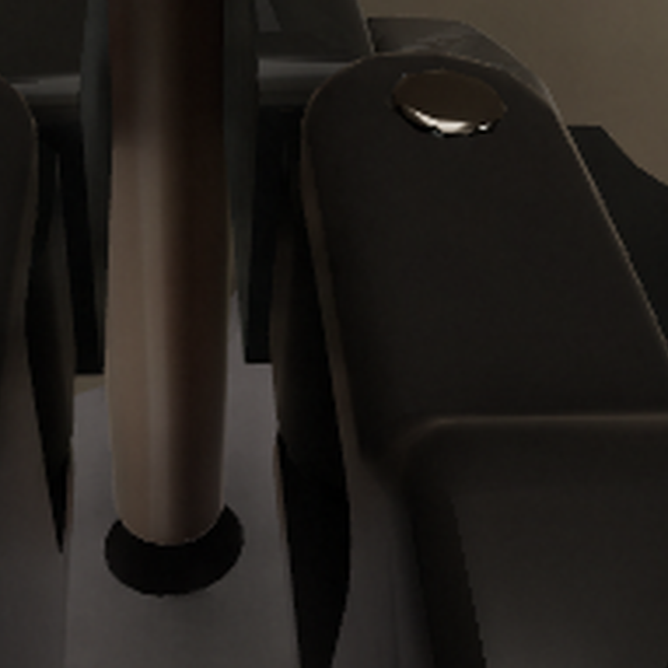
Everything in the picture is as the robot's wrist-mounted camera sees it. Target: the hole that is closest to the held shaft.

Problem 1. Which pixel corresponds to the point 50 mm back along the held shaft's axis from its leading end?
(161, 103)

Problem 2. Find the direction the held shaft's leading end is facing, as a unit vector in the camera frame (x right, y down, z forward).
[0.01, 0.72, 0.69]

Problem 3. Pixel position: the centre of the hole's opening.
(173, 542)

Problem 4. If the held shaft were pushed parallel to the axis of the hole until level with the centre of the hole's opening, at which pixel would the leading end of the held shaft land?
(174, 531)

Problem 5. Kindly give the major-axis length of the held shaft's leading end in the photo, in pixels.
108 px

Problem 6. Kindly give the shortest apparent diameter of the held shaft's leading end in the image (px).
81 px

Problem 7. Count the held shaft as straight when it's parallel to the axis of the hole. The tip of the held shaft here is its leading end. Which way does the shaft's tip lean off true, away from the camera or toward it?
Away

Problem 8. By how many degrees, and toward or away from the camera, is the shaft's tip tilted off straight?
4 degrees, away from the camera.

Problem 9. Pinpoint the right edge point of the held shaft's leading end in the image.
(222, 500)

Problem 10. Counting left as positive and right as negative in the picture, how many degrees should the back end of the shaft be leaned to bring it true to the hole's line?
7°

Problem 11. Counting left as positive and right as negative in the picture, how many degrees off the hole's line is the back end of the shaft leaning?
-7°

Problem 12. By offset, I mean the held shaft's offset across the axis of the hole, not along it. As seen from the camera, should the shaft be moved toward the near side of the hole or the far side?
near

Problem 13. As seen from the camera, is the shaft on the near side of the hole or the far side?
far

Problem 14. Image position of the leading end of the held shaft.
(169, 506)

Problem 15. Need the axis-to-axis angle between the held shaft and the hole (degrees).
8°
